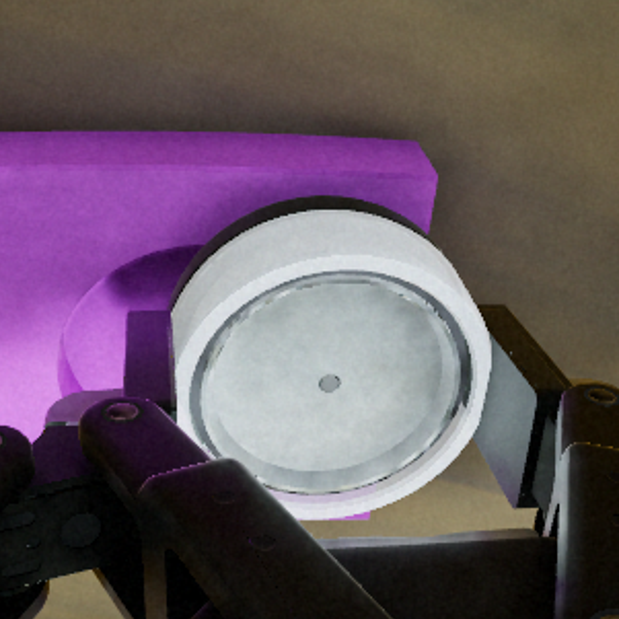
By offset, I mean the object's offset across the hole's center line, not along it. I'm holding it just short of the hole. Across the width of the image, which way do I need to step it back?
To the left.
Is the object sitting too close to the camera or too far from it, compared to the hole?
Too close
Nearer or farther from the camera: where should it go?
farther
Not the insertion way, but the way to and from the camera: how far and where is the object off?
12 mm too close to the camera
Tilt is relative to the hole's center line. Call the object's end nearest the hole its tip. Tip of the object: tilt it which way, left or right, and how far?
2° to the right
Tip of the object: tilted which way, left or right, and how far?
2° to the left
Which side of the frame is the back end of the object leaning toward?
Right
